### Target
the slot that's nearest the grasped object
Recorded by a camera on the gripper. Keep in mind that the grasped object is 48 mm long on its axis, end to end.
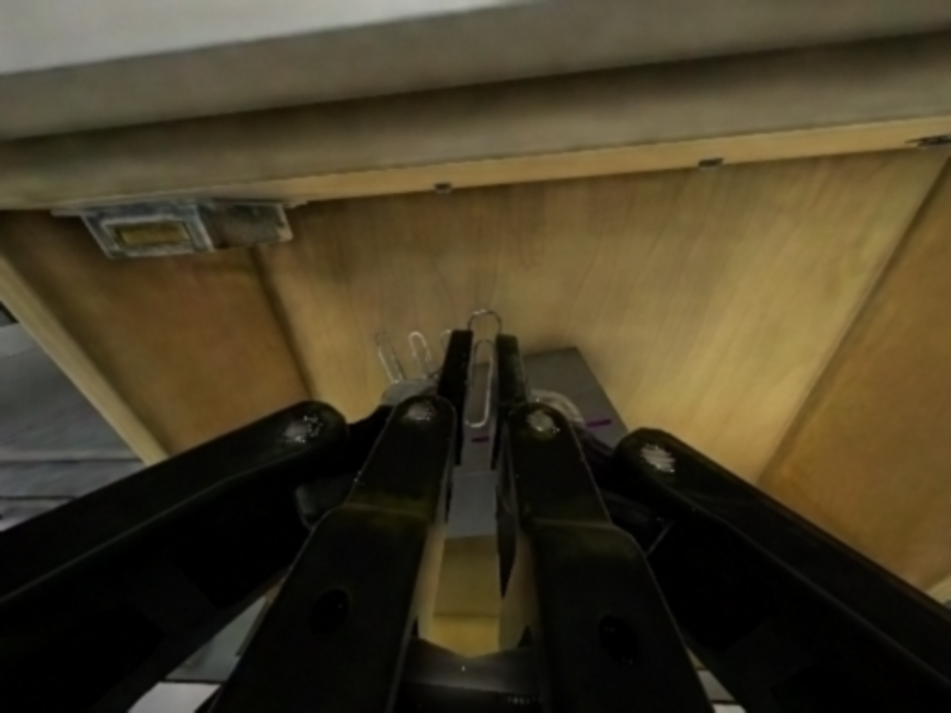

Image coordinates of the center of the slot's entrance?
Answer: (484,439)
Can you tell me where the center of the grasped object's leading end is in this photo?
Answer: (473,426)
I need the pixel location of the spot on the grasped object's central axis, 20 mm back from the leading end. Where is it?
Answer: (478,384)
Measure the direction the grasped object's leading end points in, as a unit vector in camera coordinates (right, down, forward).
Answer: [-0.08, 0.88, 0.48]
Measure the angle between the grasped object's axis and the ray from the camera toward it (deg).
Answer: 48
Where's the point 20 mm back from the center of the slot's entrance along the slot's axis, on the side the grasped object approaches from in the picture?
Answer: (473,403)
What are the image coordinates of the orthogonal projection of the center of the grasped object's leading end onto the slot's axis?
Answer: (476,414)
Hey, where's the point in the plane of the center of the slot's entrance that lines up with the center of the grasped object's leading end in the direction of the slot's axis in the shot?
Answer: (481,452)
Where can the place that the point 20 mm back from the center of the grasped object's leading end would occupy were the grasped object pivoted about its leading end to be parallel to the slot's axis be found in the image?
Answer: (461,384)
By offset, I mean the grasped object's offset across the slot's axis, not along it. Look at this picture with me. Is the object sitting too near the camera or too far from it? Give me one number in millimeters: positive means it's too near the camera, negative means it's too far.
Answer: +7 mm
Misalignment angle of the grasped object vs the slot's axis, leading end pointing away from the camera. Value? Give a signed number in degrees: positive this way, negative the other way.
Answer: 4
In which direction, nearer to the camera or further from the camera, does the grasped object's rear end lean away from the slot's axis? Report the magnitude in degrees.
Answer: 4° nearer
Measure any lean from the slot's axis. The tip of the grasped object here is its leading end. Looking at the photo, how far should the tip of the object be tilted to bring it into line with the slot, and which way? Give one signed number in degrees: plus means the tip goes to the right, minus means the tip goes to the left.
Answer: 17°
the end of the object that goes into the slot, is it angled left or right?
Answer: left
